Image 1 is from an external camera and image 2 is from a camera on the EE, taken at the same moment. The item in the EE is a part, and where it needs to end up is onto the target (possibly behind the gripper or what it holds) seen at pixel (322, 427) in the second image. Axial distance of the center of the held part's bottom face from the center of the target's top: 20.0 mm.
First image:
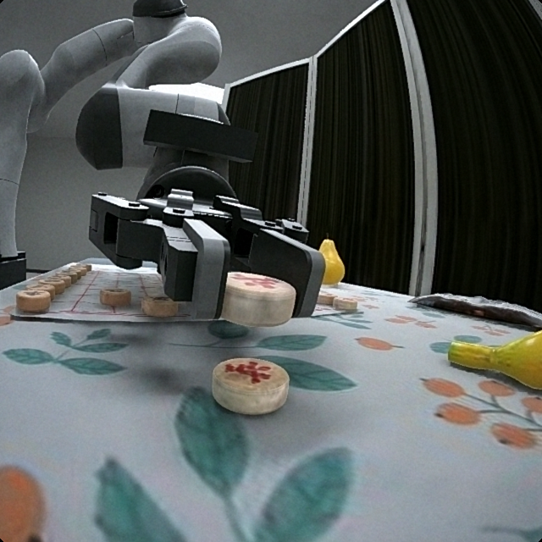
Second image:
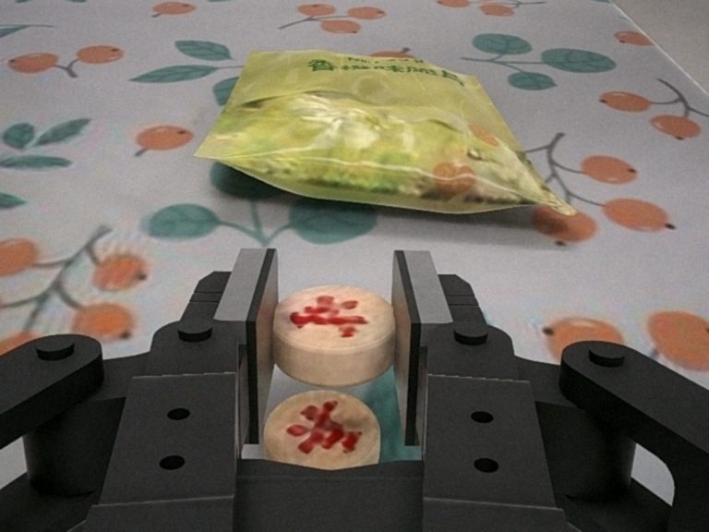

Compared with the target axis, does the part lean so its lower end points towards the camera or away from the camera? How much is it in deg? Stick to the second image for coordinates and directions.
Towards, 7.4 degrees
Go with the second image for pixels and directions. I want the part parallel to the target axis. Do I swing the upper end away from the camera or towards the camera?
Towards
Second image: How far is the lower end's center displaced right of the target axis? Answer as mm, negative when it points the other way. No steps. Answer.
2.3
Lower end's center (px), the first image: (250, 312)
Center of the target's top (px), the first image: (251, 371)
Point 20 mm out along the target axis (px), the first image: (257, 312)
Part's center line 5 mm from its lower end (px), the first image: (252, 296)
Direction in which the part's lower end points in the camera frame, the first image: [-0.16, 0.97, 0.17]
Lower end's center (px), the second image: (334, 354)
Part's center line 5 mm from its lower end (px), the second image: (334, 333)
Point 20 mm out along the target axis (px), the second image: (322, 354)
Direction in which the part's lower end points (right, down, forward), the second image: [-0.02, 0.89, 0.45]
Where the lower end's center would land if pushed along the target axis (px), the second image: (333, 427)
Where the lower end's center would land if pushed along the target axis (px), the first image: (245, 372)
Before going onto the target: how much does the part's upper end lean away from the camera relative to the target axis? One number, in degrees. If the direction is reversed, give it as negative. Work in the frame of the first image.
-6.6
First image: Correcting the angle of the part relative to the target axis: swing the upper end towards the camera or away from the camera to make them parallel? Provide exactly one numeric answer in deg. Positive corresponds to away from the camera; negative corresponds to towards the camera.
6.6
